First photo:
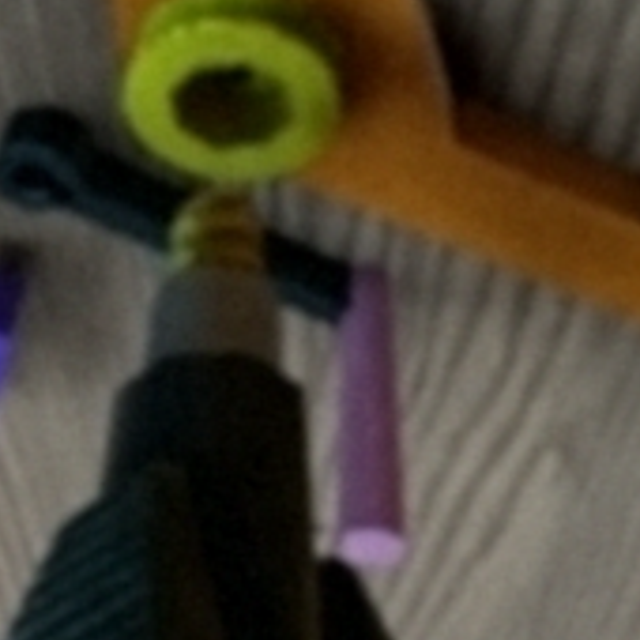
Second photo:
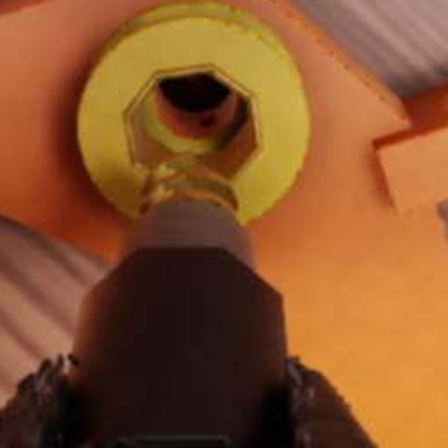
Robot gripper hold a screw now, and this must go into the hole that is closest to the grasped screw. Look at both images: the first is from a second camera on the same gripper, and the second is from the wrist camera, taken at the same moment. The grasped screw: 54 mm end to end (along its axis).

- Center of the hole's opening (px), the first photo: (230, 109)
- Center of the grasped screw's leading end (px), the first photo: (218, 211)
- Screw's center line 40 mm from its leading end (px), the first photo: (206, 537)
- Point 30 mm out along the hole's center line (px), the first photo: (205, 282)
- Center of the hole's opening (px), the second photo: (193, 131)
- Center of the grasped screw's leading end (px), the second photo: (189, 188)
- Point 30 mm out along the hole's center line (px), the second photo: (190, 223)
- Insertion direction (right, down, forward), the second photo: [-0.01, -0.30, 0.95]
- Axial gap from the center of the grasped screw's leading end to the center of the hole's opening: 19.2 mm
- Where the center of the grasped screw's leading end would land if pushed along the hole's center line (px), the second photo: (191, 133)
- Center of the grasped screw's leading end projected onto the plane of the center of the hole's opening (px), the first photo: (233, 109)

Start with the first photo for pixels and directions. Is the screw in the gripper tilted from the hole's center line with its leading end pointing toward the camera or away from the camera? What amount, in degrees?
Away, 5°

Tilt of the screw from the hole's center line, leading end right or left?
Left

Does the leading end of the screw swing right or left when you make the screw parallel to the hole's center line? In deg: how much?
Right, 5°

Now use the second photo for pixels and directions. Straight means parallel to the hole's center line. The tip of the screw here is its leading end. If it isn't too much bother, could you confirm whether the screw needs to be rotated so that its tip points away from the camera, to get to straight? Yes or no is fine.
Yes
